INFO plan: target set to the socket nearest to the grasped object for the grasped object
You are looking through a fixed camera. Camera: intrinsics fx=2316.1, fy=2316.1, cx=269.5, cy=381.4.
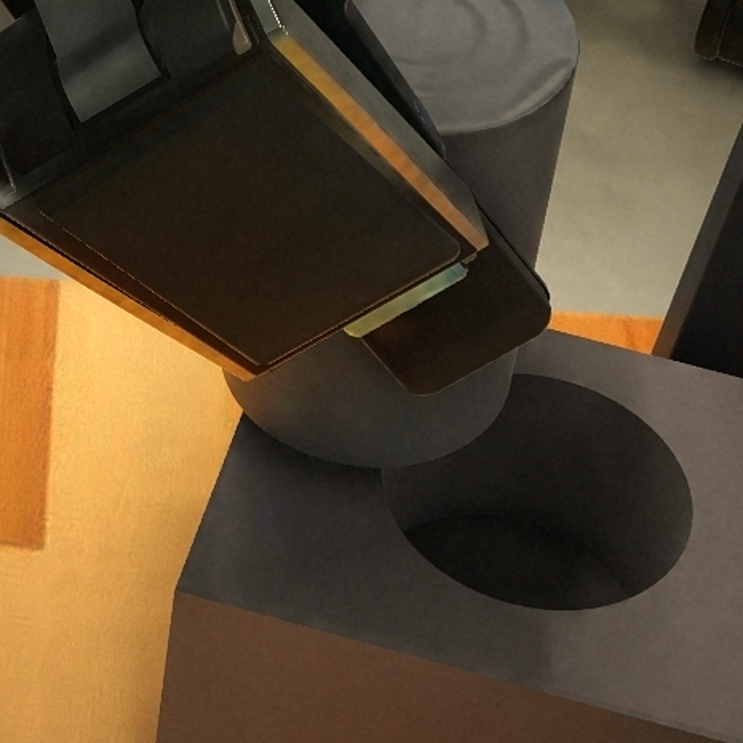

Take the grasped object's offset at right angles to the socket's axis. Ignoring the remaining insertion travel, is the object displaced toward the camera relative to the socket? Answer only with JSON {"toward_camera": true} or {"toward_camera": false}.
{"toward_camera": false}
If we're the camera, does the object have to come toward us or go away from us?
toward us
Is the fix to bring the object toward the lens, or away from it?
Toward the lens, 13.4 mm.
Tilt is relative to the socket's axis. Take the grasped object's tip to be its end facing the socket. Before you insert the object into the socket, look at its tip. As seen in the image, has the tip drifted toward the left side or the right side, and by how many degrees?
The right side, 2 degrees
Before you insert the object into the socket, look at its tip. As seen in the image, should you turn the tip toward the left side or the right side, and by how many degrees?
The left side, 2 degrees
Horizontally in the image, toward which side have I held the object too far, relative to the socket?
The left.
